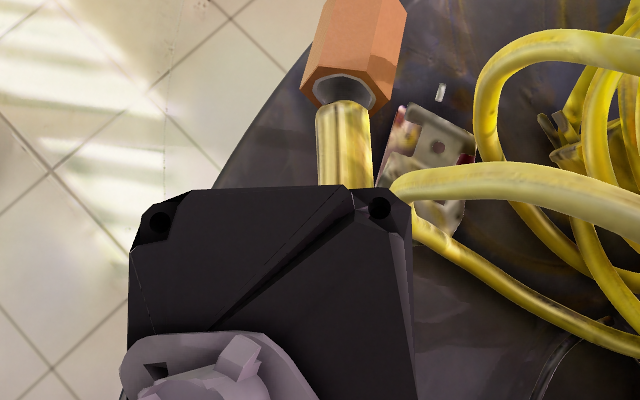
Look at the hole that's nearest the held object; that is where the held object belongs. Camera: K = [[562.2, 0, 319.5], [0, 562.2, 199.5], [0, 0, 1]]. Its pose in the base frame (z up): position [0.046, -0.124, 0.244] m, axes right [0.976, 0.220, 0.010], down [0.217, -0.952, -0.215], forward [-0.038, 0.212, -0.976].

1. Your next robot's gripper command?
Tilt the held object's back end 16.4° left and 15.4° to the near side, pivoting on its leading end. Then guide it straight in.
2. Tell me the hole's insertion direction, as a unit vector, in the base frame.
[0.00, 0.97, -0.24]
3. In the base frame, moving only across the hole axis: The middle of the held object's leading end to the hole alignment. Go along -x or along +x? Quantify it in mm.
0.3 mm +x
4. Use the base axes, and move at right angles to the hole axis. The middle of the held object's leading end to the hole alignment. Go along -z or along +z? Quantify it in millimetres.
0.3 mm -z
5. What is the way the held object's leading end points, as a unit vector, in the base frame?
[-0.27, 0.96, 0.03]
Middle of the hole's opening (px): [343, 95]
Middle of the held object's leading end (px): [340, 103]
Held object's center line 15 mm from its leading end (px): [343, 145]
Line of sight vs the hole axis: 52.8°
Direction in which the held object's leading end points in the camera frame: [-0.05, -0.98, 0.18]
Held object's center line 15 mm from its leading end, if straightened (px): [332, 139]
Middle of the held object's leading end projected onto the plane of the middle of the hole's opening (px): [343, 94]
